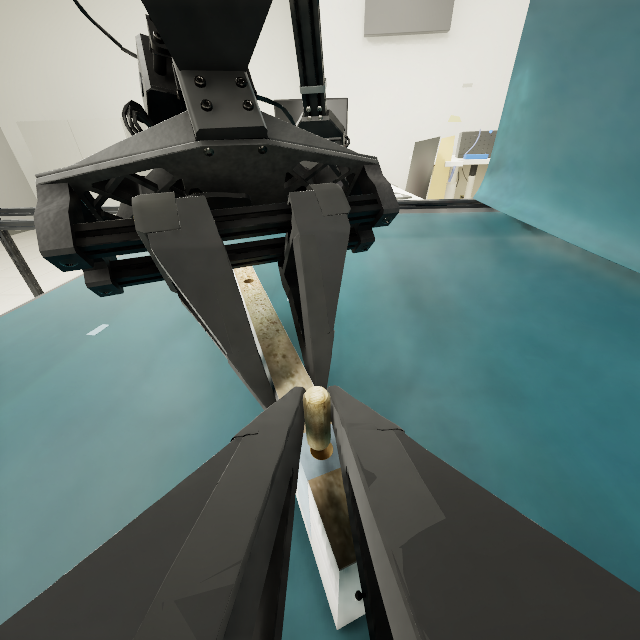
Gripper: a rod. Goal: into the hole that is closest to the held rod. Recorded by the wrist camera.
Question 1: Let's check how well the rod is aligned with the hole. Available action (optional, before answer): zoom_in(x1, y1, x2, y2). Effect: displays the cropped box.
zoom_in(250, 360, 370, 480)
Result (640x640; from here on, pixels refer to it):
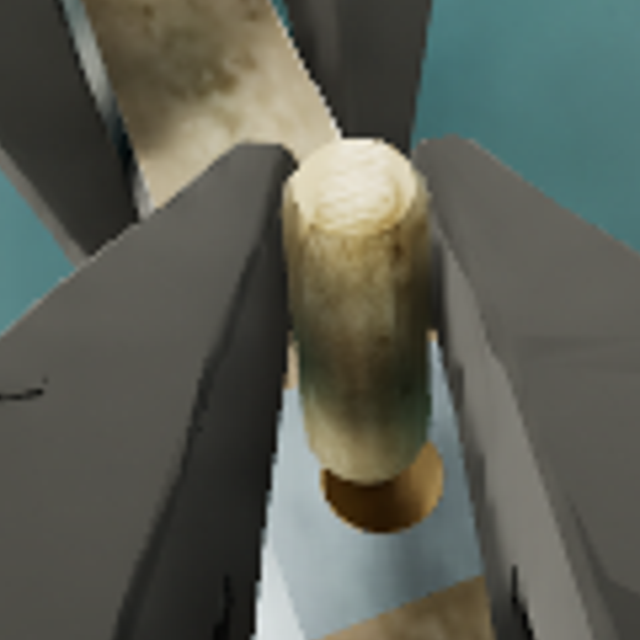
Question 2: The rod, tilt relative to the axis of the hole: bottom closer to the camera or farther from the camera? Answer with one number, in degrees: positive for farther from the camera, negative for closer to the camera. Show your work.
If it were straight, the rod would be seen about 36° from end-on
It's seen about 29° from end-on
Its rear end leans 36 - 29 = 7° closer to the camera, so its bottom points farther from the camera
So: 7
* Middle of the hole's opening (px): (382, 475)
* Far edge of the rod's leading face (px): (365, 375)
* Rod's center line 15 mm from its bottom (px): (360, 294)
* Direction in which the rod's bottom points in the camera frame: [0.03, 0.79, 0.61]
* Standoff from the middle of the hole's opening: 4.8 mm
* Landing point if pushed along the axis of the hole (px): (369, 480)
